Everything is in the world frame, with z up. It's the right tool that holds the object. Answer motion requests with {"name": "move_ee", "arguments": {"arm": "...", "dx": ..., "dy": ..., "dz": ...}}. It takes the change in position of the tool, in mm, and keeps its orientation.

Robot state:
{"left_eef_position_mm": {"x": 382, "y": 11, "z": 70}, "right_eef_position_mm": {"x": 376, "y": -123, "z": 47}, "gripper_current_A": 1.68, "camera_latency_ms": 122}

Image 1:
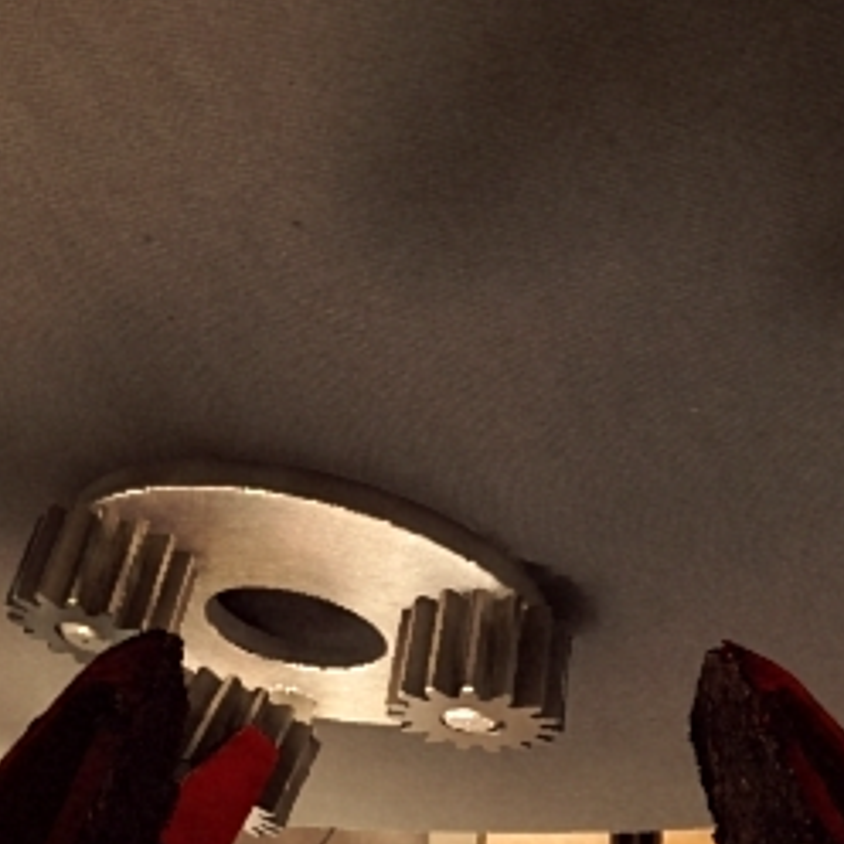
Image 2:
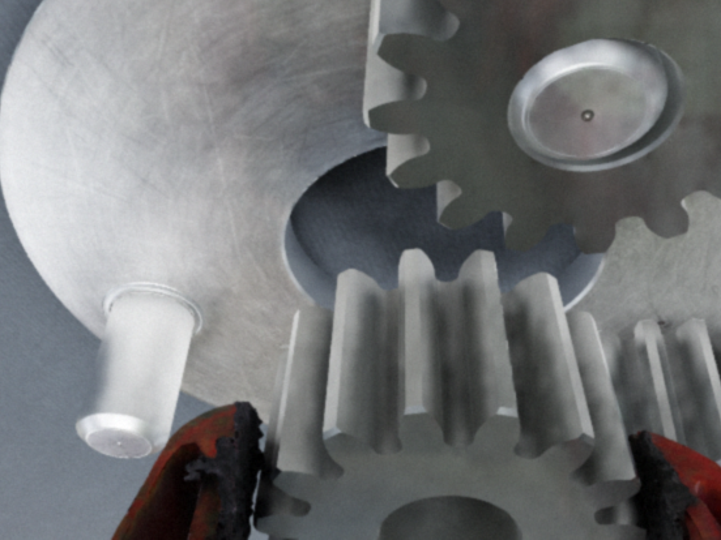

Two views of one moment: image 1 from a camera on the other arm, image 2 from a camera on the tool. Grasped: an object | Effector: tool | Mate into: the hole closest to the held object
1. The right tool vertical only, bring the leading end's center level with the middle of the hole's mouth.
{"name": "move_ee", "arguments": {"arm": "right", "dx": 0, "dy": 0, "dz": -26}}

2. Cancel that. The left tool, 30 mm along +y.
{"name": "move_ee", "arguments": {"arm": "left", "dx": 0, "dy": 30, "dz": 0}}
